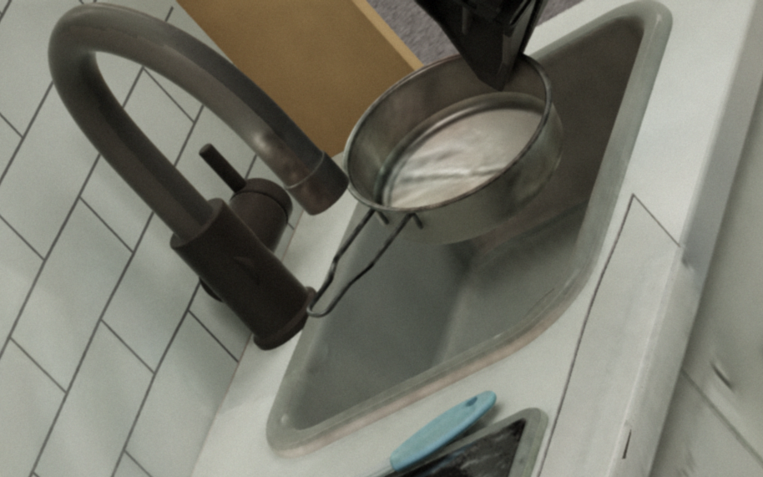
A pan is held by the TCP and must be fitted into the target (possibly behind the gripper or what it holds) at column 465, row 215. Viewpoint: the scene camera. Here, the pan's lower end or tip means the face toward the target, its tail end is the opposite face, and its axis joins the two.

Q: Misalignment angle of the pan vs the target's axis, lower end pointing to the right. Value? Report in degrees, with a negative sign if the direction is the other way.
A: -9.5
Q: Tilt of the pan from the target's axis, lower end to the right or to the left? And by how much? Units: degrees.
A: left, 9.5°
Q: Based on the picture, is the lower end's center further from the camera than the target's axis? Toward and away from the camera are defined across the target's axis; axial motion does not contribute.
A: no
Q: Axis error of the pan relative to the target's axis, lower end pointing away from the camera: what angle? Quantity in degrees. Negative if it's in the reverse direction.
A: 16.2
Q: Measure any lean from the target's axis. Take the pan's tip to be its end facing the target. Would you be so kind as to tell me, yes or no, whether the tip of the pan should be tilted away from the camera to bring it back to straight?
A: No
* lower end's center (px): (472, 175)
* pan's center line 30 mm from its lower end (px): (444, 126)
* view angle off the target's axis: 68.4°
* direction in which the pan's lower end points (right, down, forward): [0.43, 0.67, 0.61]
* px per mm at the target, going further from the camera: 0.8
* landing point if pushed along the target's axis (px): (499, 204)
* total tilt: 18.7°
